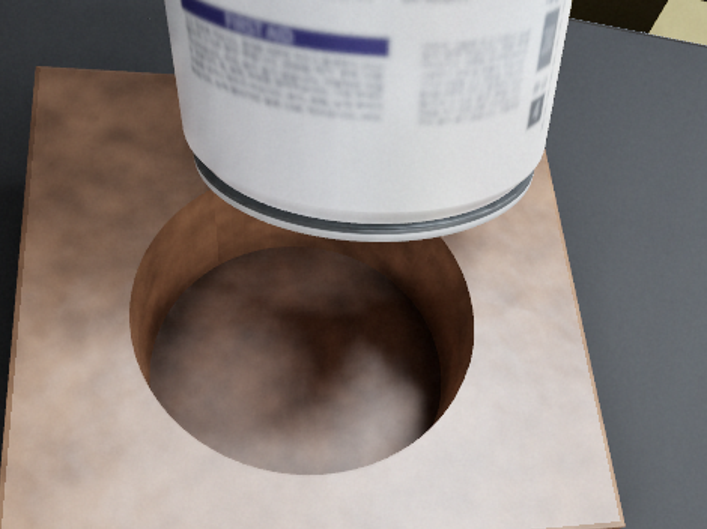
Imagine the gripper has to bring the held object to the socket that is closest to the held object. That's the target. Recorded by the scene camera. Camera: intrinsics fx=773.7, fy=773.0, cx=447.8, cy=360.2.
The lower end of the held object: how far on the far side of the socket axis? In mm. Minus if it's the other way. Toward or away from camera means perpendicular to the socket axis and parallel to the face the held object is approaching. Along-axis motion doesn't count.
24

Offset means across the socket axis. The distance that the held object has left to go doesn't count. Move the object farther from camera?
No

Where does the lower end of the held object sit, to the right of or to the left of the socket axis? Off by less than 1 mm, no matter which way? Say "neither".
Right

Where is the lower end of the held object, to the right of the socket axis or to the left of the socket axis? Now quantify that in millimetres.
Right, 5 mm

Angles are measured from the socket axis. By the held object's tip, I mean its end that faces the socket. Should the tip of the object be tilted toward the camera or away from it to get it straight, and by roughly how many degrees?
Away from the camera, 24°

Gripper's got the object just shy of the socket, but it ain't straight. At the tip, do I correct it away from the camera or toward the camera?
Away
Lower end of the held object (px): x=368, y=152
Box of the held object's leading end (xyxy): [194, 84, 533, 244]
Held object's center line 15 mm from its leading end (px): x=369, y=66
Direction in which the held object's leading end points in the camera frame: [-0.09, 0.75, 0.66]
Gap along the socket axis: 17 mm
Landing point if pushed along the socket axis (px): x=356, y=208
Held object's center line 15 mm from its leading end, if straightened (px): x=380, y=92
